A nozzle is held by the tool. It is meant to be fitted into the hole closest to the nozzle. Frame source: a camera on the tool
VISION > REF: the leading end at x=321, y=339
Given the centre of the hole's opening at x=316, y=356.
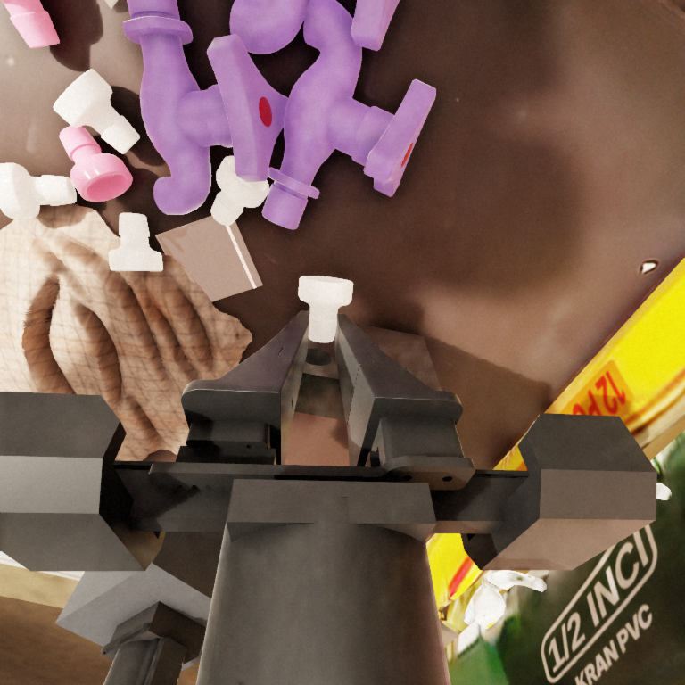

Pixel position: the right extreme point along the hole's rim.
x=333, y=359
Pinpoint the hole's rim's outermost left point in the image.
x=299, y=353
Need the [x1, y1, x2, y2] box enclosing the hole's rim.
[299, 348, 333, 365]
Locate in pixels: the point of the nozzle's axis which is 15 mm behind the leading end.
x=324, y=308
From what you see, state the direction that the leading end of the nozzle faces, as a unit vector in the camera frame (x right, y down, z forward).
[-0.10, 0.96, 0.27]
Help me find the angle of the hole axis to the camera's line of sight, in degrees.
62
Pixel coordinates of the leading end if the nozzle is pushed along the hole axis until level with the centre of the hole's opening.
x=318, y=356
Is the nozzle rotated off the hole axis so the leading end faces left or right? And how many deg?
5 deg right
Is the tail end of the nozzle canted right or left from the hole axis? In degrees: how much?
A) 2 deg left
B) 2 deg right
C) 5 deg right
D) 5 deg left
D
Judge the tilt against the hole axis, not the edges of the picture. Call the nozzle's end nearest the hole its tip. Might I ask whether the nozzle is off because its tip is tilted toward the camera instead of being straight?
Yes
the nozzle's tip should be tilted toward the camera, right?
no
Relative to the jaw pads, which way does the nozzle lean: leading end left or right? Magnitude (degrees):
1 deg left
